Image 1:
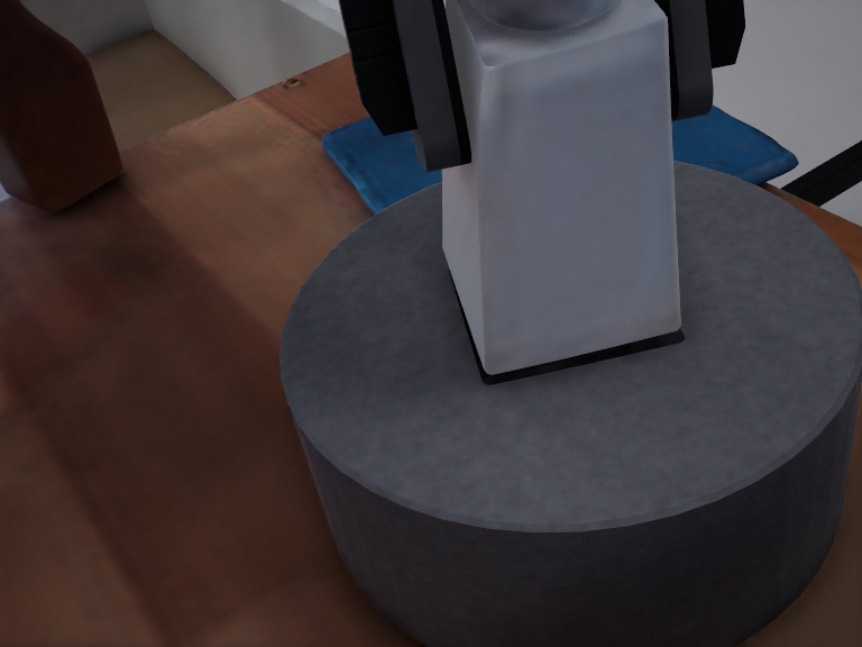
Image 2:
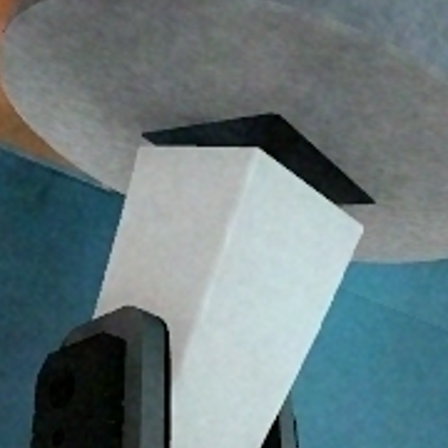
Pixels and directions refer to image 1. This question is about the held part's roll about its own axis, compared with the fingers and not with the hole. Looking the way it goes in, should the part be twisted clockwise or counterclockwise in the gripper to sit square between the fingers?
It should be twisted clockwise in the gripper.
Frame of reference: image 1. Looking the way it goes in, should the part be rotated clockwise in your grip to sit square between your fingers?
Yes
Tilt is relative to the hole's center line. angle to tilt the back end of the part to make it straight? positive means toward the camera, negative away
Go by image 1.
-7°
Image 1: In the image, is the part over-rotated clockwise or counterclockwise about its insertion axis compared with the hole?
counterclockwise
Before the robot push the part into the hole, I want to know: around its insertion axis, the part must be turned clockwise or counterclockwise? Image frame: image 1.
Clockwise
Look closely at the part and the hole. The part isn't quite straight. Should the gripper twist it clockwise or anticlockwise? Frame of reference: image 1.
clockwise
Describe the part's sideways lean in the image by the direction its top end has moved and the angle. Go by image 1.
Right, 2°
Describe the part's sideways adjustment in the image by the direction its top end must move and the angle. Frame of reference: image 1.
Left, 2°
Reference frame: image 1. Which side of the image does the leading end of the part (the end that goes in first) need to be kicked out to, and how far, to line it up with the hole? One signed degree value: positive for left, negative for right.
-2°
